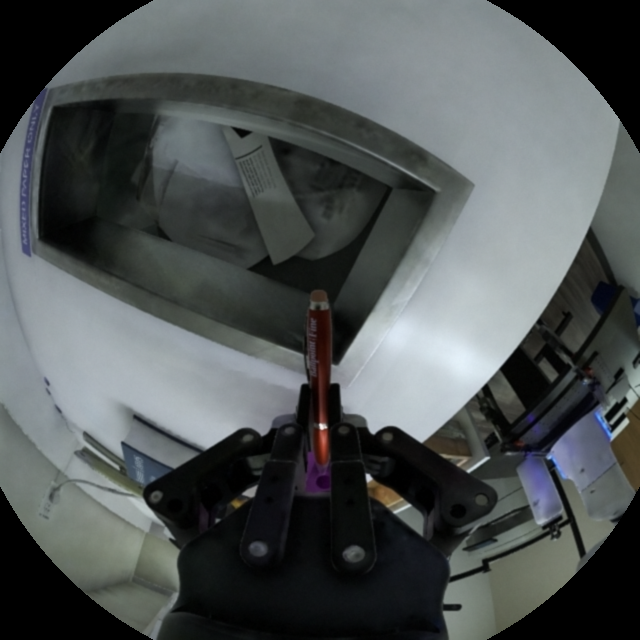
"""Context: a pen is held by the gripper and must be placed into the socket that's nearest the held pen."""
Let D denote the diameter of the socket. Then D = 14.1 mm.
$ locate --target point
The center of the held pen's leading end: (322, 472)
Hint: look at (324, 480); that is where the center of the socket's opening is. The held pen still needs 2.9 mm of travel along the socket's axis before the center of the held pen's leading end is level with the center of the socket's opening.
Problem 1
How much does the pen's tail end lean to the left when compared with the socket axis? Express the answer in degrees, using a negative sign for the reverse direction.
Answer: 1

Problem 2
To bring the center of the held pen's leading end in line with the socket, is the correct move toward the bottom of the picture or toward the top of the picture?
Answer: down

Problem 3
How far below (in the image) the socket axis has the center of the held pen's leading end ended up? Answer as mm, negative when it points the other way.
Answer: -6.3

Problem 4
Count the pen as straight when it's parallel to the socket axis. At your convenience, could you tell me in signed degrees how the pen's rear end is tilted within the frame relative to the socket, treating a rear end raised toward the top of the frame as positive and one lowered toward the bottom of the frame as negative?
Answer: +28°

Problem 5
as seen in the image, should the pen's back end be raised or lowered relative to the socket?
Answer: it should be lowered.
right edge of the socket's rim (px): (334, 480)
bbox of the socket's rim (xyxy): [315, 471, 333, 488]
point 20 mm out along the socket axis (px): (325, 477)
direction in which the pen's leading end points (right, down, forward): [0.01, 0.95, 0.32]
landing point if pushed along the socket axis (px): (322, 472)
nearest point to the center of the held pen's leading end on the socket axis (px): (324, 479)
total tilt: 28°
